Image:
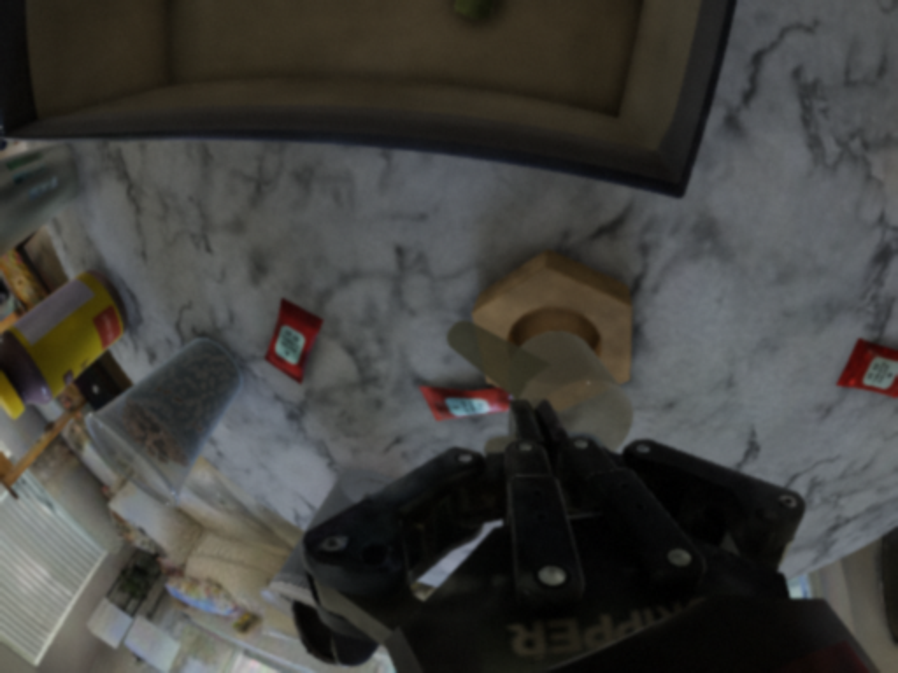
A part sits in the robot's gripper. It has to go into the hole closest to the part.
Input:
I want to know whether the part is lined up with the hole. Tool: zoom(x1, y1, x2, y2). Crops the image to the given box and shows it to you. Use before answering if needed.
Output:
zoom(420, 280, 630, 490)
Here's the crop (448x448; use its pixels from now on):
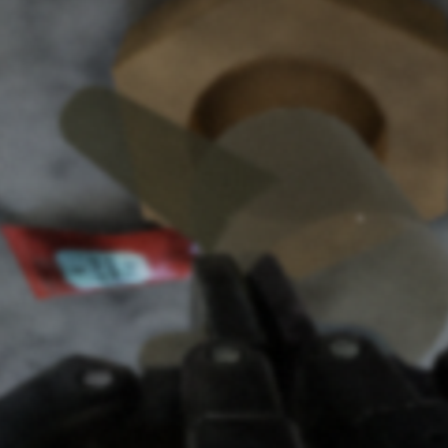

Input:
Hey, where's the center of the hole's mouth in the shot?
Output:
x=287, y=143

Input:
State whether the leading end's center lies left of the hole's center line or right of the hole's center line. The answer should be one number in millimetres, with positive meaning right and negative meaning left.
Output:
-0.4

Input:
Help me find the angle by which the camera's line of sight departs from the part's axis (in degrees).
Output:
34°

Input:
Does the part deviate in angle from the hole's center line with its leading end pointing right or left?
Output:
left

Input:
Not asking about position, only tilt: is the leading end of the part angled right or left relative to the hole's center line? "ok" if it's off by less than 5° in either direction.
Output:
left

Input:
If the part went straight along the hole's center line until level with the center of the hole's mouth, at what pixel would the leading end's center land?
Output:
x=285, y=144

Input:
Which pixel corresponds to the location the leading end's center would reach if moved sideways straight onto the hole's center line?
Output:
x=282, y=191

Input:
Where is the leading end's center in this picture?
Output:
x=280, y=191

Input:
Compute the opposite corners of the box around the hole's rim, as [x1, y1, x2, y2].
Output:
[186, 55, 389, 221]

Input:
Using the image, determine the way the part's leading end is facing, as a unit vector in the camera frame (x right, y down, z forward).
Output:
[-0.05, -0.42, 0.90]

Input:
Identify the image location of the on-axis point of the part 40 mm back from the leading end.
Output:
x=331, y=293

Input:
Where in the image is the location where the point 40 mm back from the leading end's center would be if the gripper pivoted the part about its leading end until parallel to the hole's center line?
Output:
x=264, y=319

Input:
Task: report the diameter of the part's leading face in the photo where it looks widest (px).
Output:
188 px

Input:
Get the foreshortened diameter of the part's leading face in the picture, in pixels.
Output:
155 px

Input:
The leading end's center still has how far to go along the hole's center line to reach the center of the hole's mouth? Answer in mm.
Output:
18.3 mm

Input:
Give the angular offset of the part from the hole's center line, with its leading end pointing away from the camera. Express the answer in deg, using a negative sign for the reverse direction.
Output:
10
